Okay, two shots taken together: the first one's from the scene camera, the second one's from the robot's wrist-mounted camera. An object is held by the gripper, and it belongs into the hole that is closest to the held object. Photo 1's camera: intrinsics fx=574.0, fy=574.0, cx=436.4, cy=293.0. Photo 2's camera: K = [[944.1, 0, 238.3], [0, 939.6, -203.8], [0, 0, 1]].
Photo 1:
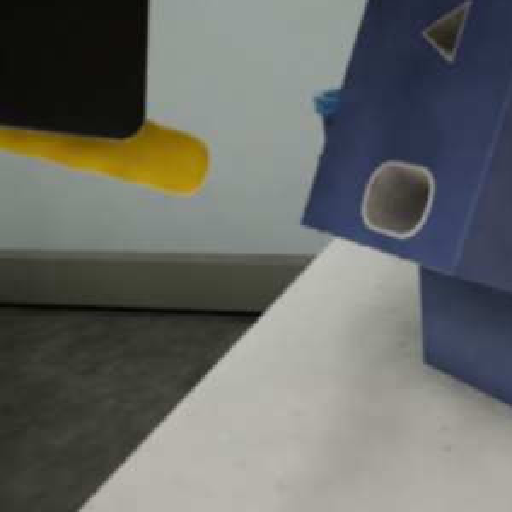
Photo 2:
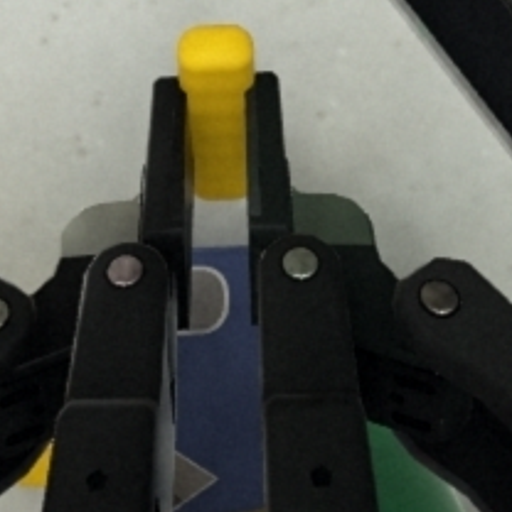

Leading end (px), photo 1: (198, 169)
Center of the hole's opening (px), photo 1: (396, 198)
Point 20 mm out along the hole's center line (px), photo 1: (315, 166)
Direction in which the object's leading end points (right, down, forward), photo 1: [0.64, 0.12, 0.76]
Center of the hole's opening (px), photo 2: (185, 299)
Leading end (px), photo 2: (222, 185)
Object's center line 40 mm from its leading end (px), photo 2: (216, 58)
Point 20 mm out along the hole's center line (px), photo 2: (180, 255)
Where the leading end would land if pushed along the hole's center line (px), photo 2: (226, 268)
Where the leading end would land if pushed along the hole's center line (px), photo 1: (357, 222)

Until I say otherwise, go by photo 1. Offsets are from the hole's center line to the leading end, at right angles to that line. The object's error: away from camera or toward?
Away from the camera.

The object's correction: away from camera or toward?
Toward the camera.
